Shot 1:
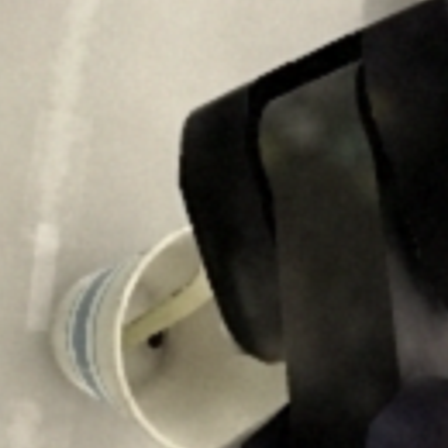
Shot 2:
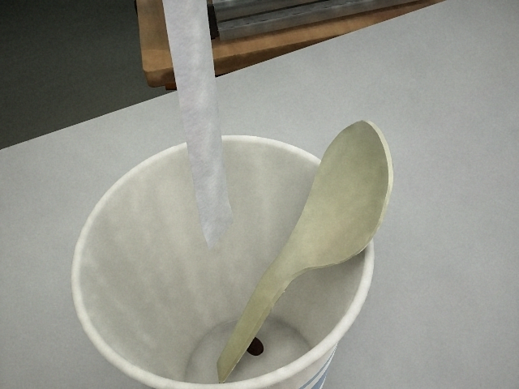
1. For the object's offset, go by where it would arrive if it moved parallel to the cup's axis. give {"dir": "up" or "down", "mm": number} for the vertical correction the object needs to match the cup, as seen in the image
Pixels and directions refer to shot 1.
{"dir": "down", "mm": 1}
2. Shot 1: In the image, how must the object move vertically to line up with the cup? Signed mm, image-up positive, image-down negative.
-1 mm
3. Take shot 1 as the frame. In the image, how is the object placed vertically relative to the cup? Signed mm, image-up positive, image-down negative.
+1 mm
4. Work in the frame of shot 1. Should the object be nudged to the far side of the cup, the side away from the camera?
Yes
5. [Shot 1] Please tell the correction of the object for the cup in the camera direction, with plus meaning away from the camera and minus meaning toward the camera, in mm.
+1 mm
